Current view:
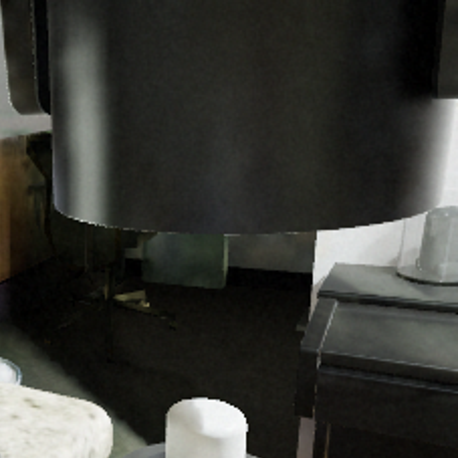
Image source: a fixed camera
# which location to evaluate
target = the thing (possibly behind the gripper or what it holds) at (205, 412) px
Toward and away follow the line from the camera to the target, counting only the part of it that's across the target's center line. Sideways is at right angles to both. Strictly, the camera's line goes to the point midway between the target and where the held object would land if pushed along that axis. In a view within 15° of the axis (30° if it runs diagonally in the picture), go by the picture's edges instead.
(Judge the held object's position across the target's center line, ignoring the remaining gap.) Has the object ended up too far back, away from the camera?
Yes

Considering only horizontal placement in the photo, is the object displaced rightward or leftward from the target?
It's displaced rightward.
